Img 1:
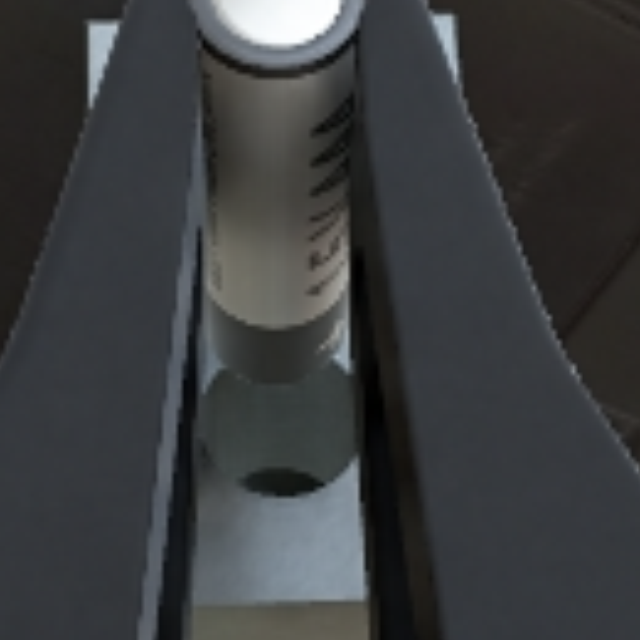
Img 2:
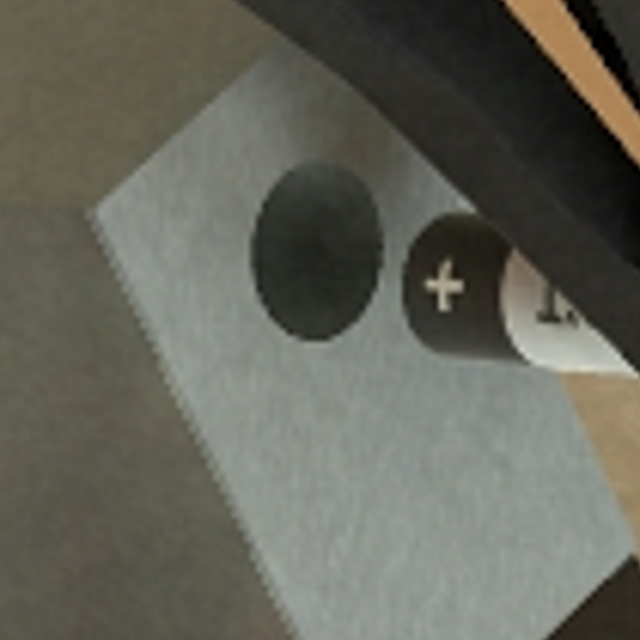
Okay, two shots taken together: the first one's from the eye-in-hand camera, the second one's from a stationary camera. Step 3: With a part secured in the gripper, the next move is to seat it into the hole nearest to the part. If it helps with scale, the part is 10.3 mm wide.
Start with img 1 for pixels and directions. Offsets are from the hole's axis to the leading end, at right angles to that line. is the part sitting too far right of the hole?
no

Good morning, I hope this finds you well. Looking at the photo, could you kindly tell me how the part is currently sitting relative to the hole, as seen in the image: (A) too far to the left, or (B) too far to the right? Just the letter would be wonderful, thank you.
A

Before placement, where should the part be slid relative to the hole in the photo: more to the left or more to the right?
It should be slid more to the right.

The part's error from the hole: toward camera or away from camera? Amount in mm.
Away from camera, 2 mm.
